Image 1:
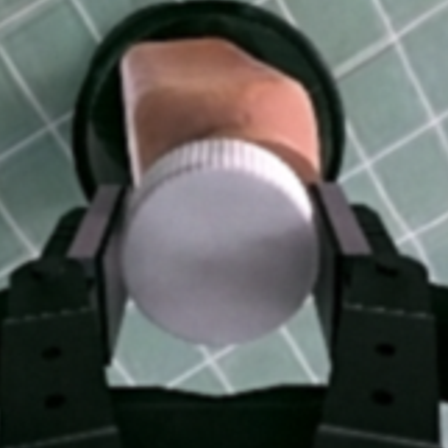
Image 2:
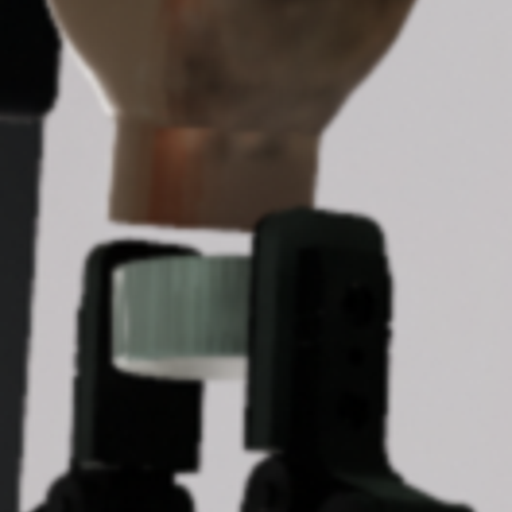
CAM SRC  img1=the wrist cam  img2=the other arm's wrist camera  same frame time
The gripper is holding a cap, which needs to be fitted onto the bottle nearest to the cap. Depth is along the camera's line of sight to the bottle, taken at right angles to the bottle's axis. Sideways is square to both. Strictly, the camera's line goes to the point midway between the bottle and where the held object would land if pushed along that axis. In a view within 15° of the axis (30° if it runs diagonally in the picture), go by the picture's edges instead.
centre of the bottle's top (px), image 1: [255, 213]
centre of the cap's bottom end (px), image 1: [219, 227]
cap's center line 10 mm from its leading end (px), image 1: [219, 247]
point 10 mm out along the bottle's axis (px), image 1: [265, 228]
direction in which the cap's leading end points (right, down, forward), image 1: [0.00, -0.29, 0.96]
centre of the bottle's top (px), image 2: [208, 227]
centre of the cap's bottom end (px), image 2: [238, 271]
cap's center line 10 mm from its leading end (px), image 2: [235, 333]
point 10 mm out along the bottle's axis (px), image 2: [203, 289]
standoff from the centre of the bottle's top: 6.5 mm
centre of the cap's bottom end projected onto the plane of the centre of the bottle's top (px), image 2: [241, 230]
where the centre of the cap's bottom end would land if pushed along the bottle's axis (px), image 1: [214, 217]
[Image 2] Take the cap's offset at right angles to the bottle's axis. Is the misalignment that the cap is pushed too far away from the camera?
No
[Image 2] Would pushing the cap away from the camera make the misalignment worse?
No
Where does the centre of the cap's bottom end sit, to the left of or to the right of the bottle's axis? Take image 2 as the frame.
right
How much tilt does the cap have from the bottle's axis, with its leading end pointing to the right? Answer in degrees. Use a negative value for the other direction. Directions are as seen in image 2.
-3
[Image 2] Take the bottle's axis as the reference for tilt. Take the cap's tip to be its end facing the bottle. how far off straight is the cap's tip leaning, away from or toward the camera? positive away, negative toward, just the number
+10°
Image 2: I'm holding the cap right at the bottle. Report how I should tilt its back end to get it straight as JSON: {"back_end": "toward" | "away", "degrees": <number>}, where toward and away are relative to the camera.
{"back_end": "away", "degrees": 10}
